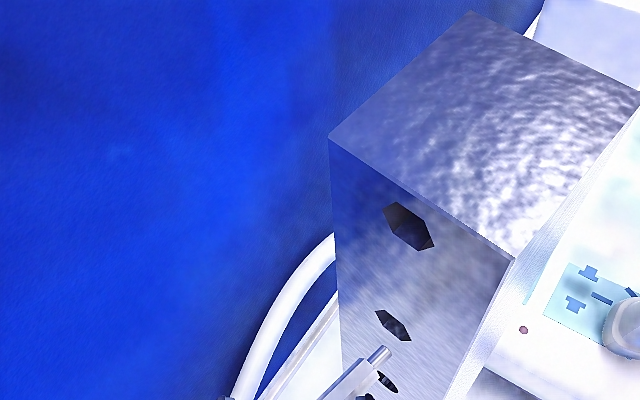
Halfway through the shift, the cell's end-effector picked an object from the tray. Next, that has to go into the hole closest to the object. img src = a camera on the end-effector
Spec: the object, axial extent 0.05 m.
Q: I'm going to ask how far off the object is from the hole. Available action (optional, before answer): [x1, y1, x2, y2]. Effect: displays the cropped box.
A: [290, 230, 460, 400]
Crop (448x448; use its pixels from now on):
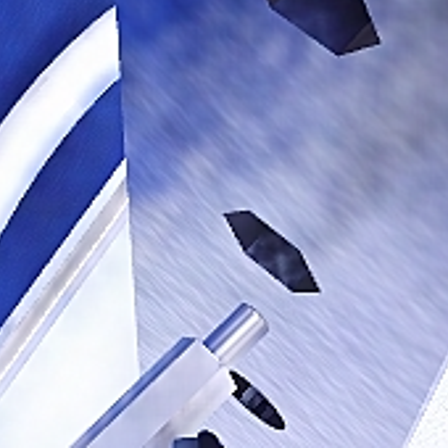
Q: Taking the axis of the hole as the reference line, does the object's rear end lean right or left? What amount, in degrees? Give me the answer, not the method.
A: Left, 4°
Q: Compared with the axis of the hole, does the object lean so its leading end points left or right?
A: Right
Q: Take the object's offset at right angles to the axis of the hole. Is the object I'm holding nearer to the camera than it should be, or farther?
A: It's farther than it should be.
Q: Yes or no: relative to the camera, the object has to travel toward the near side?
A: Yes
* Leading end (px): [256, 316]
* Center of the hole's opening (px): [271, 252]
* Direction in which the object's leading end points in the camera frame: [0.73, -0.58, 0.36]
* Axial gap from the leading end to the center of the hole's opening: 3.9 mm
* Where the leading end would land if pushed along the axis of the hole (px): [288, 279]
